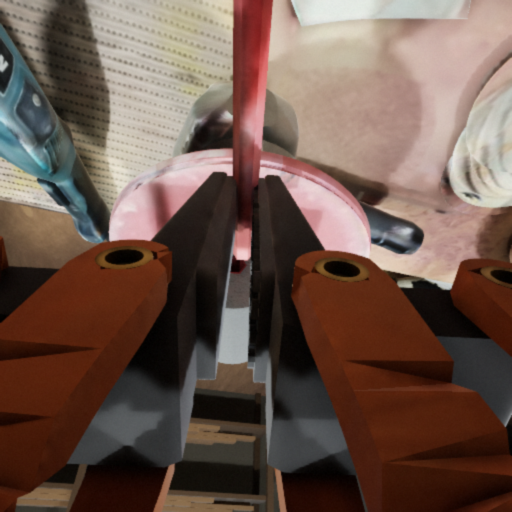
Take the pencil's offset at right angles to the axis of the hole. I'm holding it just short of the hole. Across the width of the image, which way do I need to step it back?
To the left.

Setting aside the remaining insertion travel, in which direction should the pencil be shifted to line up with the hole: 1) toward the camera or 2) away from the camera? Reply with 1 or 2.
2

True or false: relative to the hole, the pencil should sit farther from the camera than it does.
True
